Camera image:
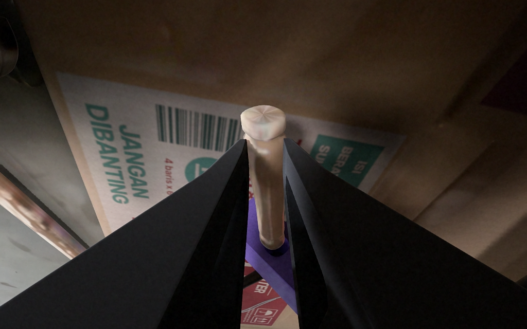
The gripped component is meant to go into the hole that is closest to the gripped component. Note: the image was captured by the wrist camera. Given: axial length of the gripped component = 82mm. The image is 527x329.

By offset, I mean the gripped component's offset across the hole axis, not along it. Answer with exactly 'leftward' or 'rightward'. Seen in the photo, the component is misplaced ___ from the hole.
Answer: leftward
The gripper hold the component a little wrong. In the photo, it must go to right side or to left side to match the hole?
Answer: Right side
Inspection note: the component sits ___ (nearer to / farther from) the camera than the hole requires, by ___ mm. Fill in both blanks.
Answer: Farther from, 2.7 mm
